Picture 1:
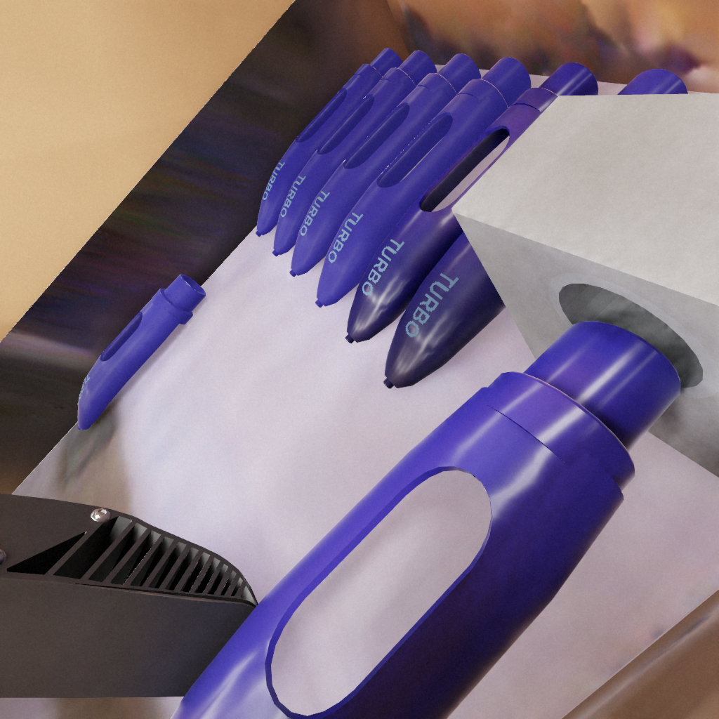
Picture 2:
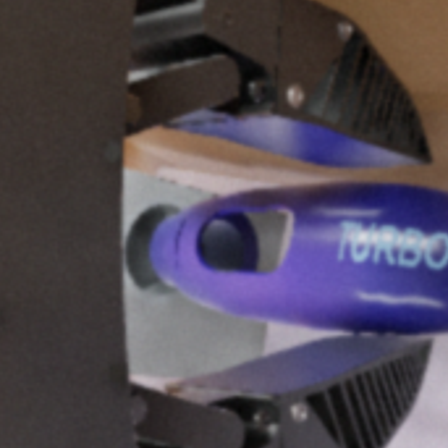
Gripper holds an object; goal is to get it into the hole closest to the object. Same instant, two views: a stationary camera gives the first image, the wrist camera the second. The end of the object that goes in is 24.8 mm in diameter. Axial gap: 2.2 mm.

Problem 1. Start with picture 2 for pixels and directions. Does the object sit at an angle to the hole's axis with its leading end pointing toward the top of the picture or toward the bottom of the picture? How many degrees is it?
down, 5°
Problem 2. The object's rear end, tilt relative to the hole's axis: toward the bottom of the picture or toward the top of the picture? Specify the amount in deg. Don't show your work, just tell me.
up, 5°
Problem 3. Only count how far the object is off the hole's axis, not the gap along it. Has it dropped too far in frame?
No
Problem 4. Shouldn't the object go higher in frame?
No
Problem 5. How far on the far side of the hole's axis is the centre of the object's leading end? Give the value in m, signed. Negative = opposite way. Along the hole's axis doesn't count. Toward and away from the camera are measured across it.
0.0055
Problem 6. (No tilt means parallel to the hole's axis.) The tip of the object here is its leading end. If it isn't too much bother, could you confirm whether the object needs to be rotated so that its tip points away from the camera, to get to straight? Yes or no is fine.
No
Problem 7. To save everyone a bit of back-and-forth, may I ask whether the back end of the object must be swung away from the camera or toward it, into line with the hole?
Away
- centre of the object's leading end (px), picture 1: (621, 358)
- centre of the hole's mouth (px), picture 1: (621, 335)
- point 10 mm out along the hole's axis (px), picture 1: (586, 369)
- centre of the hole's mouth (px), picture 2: (162, 250)
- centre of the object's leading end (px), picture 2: (179, 250)
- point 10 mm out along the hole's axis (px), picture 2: (177, 254)
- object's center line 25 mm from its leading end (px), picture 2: (213, 252)
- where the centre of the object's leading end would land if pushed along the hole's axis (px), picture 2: (175, 250)
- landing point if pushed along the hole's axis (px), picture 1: (628, 350)
